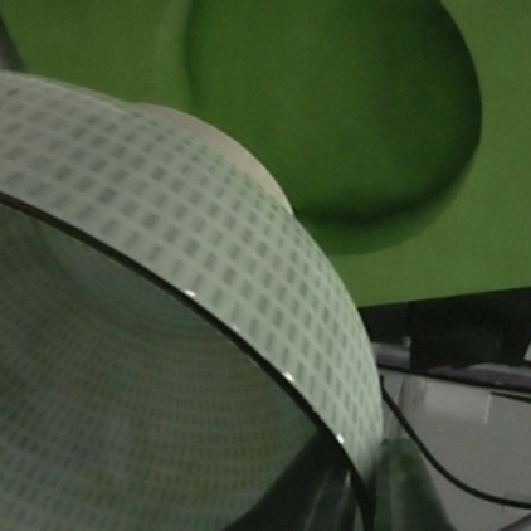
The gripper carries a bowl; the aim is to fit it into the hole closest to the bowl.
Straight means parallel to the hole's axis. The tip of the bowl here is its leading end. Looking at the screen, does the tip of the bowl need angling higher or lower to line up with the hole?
Lower

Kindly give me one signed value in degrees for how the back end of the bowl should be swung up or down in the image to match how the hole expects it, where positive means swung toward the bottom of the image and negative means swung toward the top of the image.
-13.1°

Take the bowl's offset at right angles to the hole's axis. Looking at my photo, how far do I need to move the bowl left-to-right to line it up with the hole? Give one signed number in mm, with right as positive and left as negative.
+11 mm

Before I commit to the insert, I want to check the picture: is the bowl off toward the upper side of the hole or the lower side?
It's off toward the upper side in the picture.

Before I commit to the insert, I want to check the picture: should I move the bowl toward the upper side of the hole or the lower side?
Move it toward the lower side in the picture.

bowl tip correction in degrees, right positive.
-6.7

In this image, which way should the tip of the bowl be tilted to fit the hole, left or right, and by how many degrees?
Left, 6.7 degrees

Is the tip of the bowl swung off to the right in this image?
Yes.
